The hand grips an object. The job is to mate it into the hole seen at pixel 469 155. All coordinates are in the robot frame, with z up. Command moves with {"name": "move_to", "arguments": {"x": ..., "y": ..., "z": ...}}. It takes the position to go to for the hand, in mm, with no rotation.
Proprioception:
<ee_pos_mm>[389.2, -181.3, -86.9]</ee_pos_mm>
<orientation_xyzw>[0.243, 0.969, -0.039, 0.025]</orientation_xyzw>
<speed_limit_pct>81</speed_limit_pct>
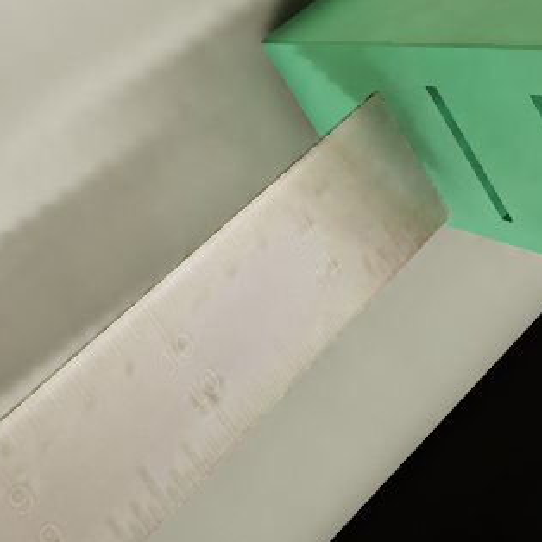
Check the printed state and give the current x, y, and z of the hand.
[389.2, -181.3, -86.9]
